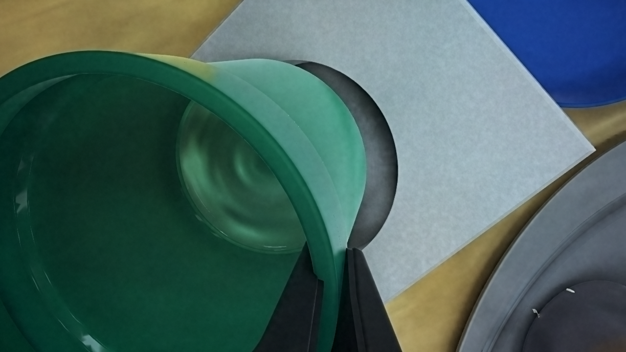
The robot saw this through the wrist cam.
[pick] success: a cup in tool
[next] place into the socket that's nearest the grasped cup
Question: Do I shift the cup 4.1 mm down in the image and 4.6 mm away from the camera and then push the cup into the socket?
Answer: Not yet. That move goes the wrong way. Swing the cup's tail end 8 degrees up in the image and 2 degrees away from the camera, pivoting on its leading end. Shift the cup 4.1 mm down in the image and 4.6 mm toward the camera. Then slide it straight in.
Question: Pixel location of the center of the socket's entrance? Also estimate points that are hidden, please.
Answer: (293, 167)
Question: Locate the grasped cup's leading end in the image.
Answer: (267, 161)
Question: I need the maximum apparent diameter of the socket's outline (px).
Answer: 212 px
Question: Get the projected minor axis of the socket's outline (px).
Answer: 196 px
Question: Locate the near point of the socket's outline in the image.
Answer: (392, 135)
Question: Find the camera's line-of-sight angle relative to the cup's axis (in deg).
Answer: 24 degrees
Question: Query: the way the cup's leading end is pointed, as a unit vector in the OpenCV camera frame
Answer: [0.26, -0.27, 0.93]
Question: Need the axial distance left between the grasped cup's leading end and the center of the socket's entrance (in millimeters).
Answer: 5.2 mm
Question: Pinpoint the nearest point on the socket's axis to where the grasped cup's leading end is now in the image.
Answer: (286, 170)
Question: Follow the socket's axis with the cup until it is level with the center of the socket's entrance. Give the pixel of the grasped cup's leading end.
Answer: (275, 159)
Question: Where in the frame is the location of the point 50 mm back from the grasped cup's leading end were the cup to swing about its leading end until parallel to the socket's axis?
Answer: (173, 190)
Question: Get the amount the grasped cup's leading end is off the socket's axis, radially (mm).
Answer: 6.1 mm
